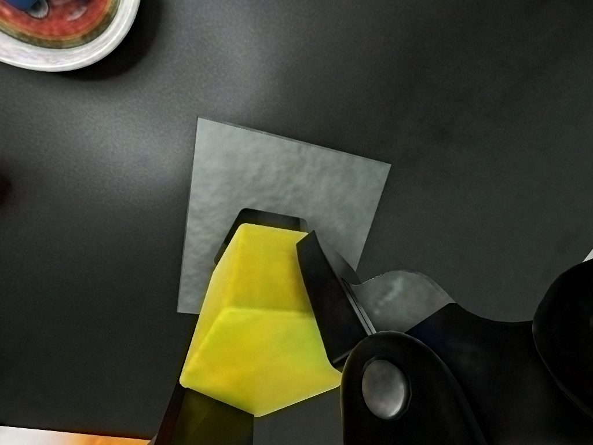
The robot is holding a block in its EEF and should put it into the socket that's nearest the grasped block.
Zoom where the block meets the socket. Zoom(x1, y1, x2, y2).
zoom(110, 90, 420, 400)
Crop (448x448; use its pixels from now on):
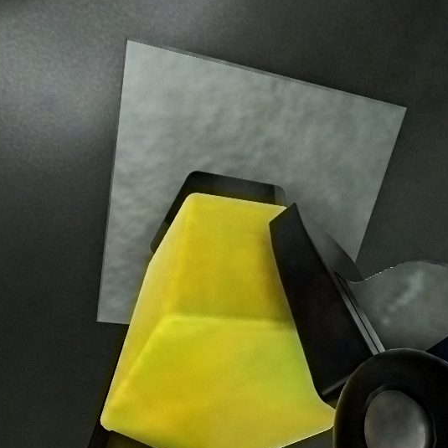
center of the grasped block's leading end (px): (228, 256)
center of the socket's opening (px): (226, 237)
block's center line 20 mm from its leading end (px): (230, 311)
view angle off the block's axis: 36 degrees
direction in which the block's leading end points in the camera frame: [-0.13, -0.43, 0.89]
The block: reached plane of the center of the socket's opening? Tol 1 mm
no
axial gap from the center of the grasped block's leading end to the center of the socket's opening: 12.2 mm
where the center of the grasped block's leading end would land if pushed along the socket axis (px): (227, 236)
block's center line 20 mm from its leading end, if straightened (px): (231, 301)
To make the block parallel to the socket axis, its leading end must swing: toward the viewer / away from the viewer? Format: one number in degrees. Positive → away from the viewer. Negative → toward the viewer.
8
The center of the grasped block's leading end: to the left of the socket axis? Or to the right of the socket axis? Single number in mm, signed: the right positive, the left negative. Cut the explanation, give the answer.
0.3
